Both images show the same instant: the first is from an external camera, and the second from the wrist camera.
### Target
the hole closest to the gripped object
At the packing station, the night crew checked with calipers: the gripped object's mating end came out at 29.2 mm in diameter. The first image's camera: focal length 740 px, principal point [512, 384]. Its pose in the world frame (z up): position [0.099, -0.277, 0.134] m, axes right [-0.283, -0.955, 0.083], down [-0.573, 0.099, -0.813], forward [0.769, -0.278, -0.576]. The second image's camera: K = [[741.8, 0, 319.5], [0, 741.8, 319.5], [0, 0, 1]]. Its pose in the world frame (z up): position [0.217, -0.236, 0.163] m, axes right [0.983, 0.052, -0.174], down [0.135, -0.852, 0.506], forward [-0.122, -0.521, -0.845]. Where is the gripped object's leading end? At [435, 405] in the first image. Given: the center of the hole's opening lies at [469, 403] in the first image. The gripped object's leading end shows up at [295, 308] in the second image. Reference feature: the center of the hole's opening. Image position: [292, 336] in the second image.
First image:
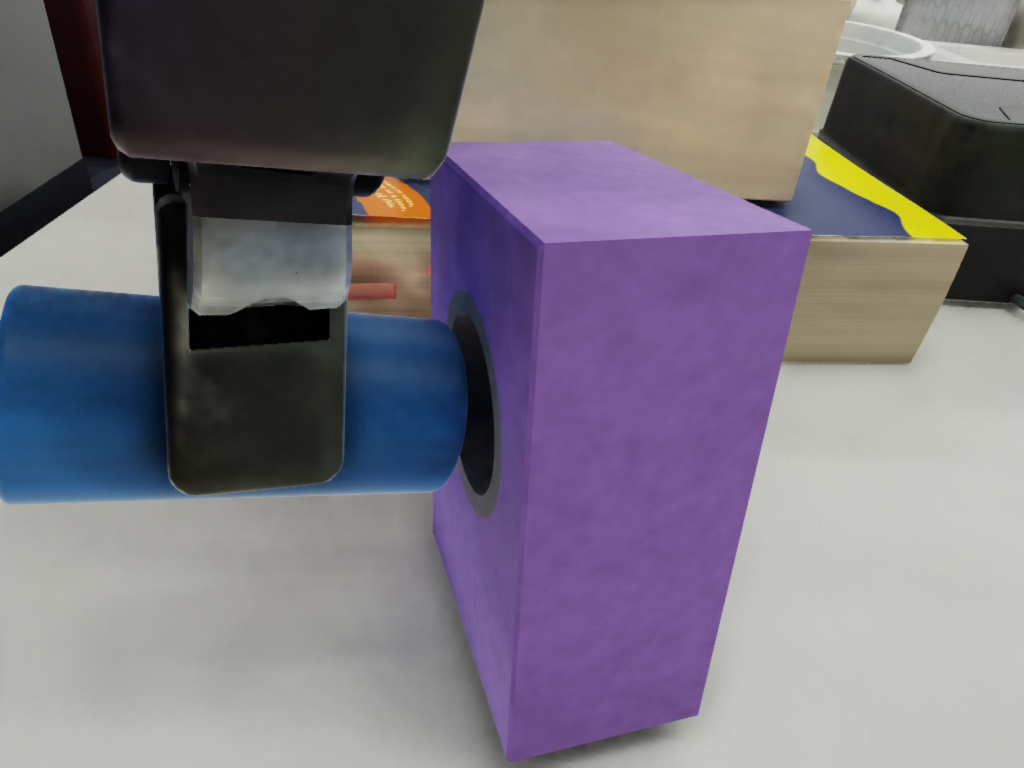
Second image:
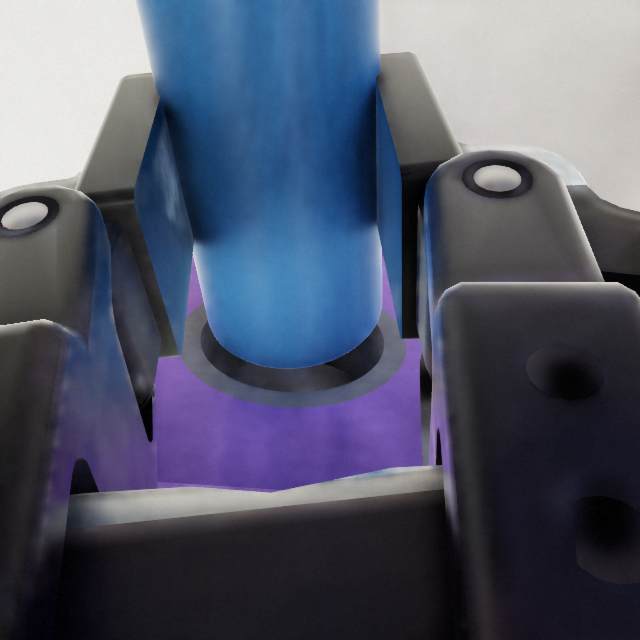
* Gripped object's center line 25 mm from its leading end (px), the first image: [283, 401]
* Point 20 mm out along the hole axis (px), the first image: [350, 416]
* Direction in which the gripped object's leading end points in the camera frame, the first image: [0.89, 0.04, 0.46]
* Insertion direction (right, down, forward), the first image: [0.96, -0.10, 0.28]
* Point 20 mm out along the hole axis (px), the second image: [297, 230]
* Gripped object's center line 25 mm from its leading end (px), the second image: [280, 180]
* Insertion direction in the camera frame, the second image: [-0.05, 0.85, 0.52]
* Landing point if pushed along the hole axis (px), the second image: [294, 337]
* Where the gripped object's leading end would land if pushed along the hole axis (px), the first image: [469, 401]
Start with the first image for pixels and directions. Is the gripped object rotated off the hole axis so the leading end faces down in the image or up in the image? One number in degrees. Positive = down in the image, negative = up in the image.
7
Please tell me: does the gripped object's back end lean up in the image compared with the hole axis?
Yes
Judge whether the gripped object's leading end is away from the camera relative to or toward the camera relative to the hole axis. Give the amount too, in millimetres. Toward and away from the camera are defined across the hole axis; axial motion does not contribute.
0.1 mm away
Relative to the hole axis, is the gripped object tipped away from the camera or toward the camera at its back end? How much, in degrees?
11° toward
